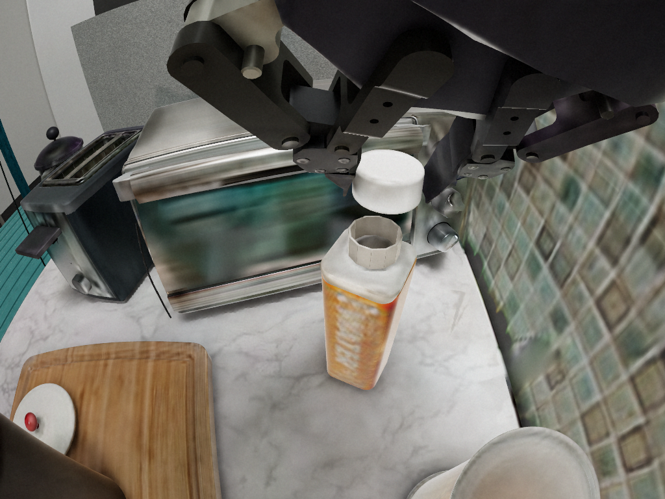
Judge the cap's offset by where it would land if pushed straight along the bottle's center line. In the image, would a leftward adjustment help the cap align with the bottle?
Yes

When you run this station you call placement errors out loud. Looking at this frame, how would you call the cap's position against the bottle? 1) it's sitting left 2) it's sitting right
2

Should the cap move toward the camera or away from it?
away

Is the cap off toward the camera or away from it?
toward
